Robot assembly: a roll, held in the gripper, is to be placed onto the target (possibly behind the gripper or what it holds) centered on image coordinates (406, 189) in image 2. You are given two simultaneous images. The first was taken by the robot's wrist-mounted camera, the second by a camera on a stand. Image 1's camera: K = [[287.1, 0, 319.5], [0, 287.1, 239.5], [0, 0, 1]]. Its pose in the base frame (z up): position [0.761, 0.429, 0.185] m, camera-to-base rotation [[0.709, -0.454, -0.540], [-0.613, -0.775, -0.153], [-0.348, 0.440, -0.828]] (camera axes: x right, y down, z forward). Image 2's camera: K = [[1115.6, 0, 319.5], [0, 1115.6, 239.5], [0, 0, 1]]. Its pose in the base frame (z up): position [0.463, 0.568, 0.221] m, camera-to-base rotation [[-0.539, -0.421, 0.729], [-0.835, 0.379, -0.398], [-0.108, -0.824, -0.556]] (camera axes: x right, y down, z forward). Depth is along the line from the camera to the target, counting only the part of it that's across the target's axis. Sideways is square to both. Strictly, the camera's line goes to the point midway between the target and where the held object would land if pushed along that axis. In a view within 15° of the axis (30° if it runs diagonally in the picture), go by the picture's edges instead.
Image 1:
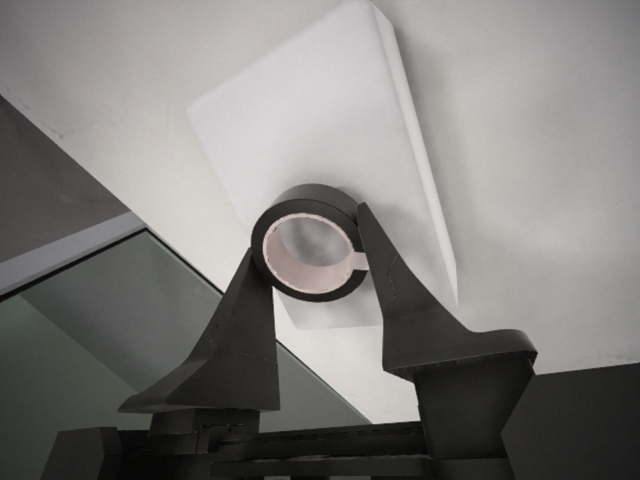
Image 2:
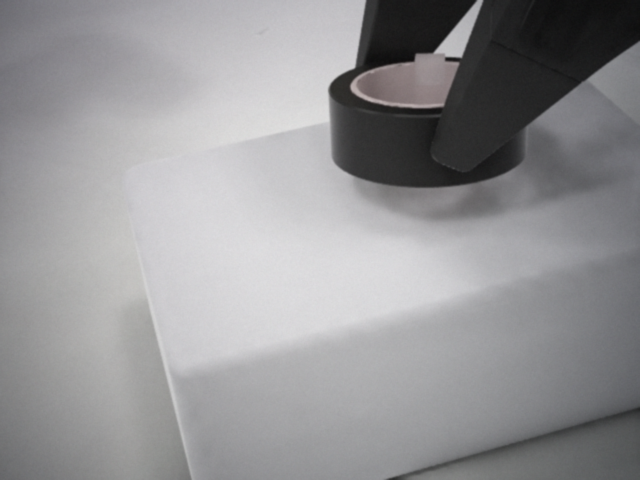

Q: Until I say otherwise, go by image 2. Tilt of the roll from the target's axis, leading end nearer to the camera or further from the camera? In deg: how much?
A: 9° nearer

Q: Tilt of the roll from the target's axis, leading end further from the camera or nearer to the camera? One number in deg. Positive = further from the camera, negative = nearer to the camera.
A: -9

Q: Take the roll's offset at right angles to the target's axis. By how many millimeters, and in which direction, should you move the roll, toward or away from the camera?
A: 2.1 mm toward the camera

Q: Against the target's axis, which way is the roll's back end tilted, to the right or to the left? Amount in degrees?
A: 3° right

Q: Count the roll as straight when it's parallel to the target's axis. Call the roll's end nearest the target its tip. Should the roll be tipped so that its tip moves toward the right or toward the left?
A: Its tip should move toward the right.
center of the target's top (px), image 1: (318,214)
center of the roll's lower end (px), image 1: (316,235)
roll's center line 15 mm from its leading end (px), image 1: (310,250)
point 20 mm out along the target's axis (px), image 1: (303,230)
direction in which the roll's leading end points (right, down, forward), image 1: [0.19, -0.49, 0.85]
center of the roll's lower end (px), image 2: (428,152)
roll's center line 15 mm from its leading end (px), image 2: (427,100)
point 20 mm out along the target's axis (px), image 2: (402,127)
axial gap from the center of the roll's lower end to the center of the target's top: 10.2 mm
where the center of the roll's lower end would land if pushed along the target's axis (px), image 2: (430,183)
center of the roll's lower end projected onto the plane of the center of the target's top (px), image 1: (323,226)
